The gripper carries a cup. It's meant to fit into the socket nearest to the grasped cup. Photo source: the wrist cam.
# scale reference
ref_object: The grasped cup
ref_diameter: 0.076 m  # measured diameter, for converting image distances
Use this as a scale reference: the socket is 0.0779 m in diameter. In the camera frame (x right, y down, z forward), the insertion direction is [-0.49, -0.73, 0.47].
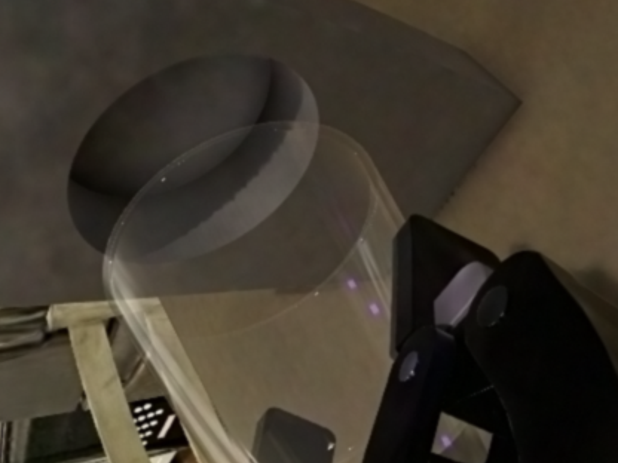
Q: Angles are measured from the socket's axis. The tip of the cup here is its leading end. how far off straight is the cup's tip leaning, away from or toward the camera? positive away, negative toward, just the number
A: +5°
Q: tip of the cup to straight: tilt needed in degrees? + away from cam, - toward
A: -5°
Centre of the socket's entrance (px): [200, 171]
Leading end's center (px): [248, 246]
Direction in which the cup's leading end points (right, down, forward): [-0.45, -0.70, 0.55]
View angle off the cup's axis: 52 deg
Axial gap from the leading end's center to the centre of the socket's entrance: 0.031 m
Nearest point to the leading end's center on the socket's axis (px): [246, 248]
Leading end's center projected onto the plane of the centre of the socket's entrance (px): [201, 168]
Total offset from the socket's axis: 0.001 m
